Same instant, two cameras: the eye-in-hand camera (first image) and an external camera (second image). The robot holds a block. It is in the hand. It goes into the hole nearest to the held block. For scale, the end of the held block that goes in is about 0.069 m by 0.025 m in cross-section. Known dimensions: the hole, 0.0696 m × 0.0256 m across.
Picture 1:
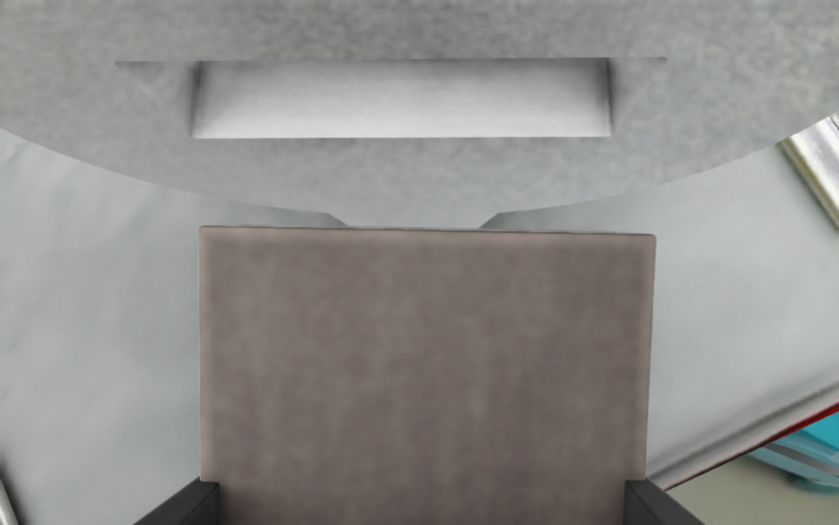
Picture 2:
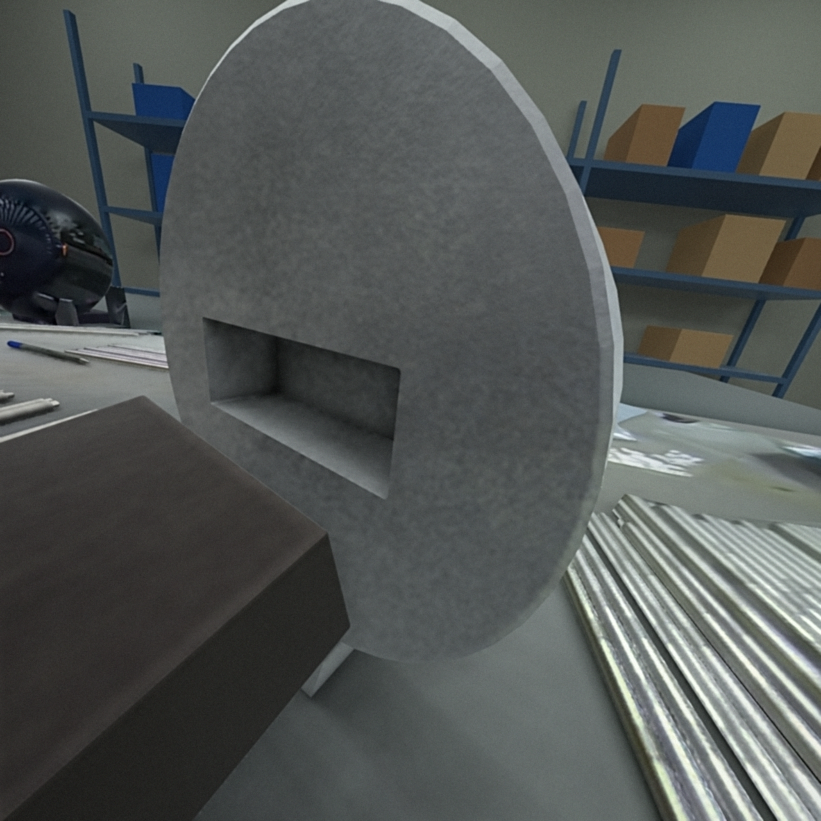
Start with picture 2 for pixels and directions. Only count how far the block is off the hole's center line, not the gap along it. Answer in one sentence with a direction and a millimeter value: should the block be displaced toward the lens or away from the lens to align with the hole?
It should be displaced 4 mm toward the lens.
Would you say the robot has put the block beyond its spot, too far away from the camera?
Yes
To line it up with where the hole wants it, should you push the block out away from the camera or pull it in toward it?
Pull in
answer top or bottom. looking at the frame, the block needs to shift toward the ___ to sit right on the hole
top
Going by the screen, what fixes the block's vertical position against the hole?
Bring it higher
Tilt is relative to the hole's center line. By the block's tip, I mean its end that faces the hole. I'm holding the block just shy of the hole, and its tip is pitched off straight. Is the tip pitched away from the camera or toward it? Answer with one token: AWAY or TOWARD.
TOWARD
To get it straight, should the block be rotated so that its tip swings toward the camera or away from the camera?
Away from the camera
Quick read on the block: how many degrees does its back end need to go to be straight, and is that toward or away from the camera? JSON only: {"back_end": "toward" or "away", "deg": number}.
{"back_end": "toward", "deg": 7.7}
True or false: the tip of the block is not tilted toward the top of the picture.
False
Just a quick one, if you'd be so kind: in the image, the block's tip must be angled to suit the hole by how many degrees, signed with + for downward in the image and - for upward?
+12.2°
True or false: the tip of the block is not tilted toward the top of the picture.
False
